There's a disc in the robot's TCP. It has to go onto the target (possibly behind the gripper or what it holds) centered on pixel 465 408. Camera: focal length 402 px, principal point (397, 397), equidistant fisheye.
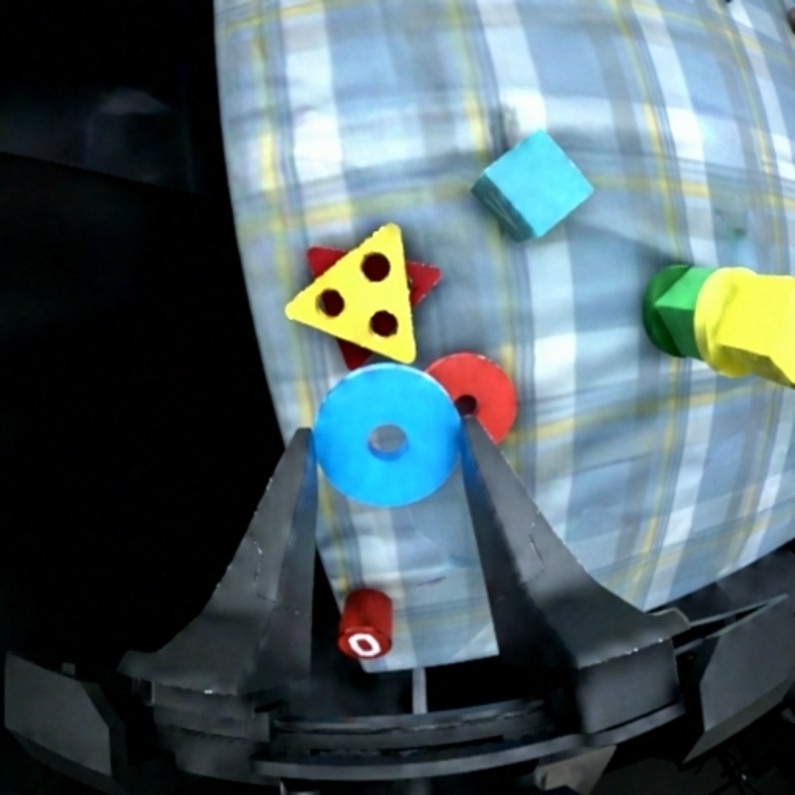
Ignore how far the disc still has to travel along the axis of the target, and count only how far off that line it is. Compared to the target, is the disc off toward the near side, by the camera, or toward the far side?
Toward the near side, 12.1 mm.
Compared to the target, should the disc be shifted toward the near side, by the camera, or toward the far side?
Toward the far side, 12.1 mm.
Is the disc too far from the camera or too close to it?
Too close to the camera, by 12.1 mm.
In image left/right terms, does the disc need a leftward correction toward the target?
No
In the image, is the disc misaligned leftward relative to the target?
Yes
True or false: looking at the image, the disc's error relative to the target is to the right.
False
